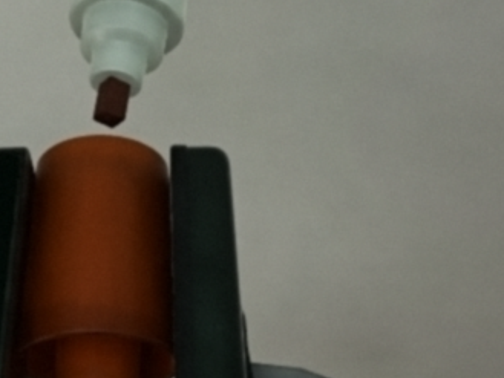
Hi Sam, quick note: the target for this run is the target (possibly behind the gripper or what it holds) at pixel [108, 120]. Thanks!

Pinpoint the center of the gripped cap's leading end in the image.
(102, 171)
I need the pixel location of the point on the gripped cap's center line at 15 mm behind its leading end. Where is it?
(99, 275)
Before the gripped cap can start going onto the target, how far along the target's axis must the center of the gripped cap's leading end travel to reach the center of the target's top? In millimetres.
7.0 mm
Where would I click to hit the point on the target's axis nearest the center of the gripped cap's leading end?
(100, 164)
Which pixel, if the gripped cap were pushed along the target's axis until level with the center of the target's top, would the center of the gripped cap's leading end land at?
(110, 127)
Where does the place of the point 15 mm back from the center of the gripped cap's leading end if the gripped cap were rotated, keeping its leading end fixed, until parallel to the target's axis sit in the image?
(83, 277)
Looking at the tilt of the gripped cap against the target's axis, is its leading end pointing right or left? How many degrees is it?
Left, 8°
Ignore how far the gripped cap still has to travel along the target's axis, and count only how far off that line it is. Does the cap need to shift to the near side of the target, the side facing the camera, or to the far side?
near
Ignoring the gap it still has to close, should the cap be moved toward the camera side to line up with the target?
Yes
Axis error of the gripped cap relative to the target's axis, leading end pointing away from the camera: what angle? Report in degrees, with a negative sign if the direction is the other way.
+4
